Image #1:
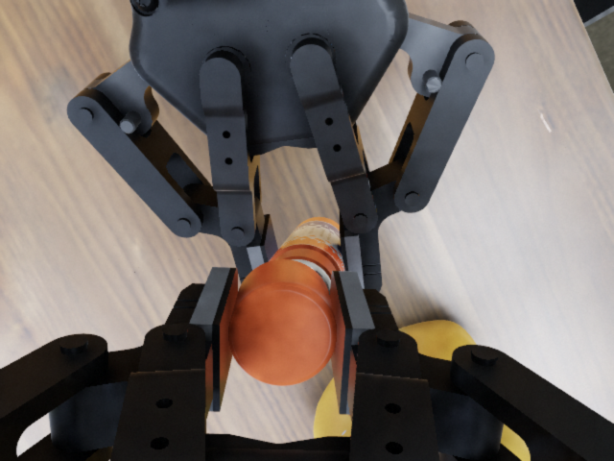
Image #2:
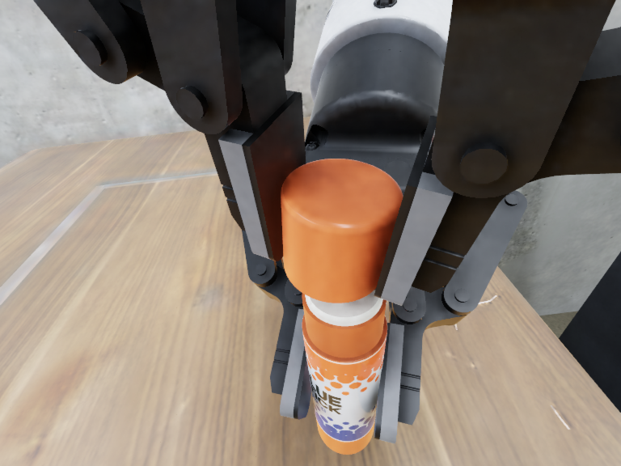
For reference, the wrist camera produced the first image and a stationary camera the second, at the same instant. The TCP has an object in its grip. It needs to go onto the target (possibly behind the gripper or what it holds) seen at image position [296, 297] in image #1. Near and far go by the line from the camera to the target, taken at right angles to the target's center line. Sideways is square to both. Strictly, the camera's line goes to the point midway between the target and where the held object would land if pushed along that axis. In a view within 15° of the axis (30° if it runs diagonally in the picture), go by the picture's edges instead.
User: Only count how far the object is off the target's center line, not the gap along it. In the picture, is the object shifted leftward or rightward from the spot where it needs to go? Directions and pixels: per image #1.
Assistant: It's shifted leftward.
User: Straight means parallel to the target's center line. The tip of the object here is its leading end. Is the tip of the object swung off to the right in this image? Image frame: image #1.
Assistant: No.
